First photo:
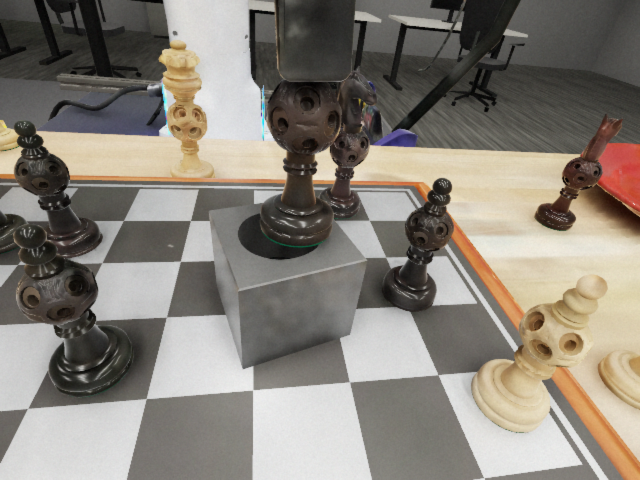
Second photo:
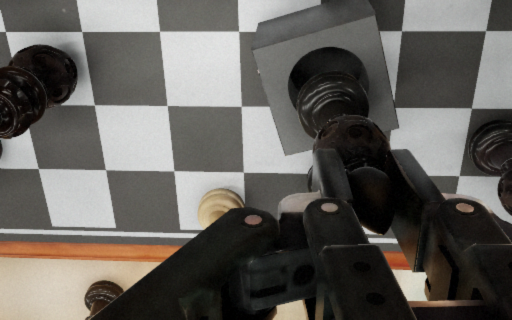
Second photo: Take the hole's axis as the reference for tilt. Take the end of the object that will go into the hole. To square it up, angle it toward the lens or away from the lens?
Away from the lens
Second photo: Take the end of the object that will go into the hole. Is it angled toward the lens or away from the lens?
Toward the lens
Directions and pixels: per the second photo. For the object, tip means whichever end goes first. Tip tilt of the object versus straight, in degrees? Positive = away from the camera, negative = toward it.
-3°
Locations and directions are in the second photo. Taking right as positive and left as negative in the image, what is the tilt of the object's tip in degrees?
-5°
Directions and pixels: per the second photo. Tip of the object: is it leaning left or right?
Left.
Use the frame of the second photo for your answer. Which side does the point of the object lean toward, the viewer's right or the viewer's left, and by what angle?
The viewer's left, 5°
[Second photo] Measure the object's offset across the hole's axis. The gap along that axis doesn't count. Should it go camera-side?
Yes.
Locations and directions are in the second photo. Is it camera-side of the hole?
No.
